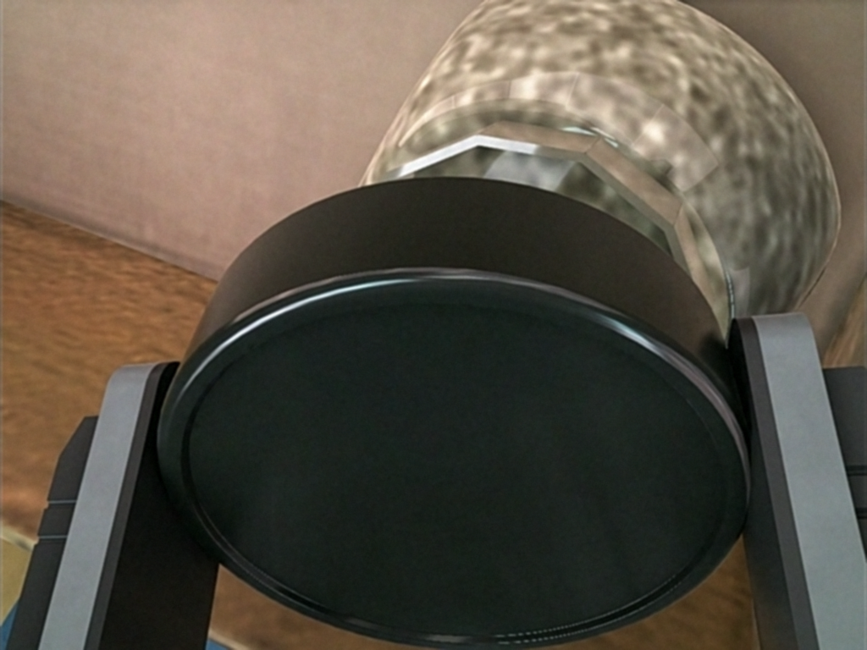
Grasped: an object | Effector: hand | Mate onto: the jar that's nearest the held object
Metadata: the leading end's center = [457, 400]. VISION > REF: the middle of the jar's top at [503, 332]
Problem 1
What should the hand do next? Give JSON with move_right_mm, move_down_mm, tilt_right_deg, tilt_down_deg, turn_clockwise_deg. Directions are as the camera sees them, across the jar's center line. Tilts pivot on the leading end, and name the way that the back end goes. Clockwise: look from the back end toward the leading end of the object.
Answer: {"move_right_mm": -0.6, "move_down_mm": 0.1, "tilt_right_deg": -14, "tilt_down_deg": -18, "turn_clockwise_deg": 0}
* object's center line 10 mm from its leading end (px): [452, 462]
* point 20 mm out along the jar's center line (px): [461, 389]
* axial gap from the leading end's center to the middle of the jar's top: 23.2 mm
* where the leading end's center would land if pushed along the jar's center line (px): [507, 332]
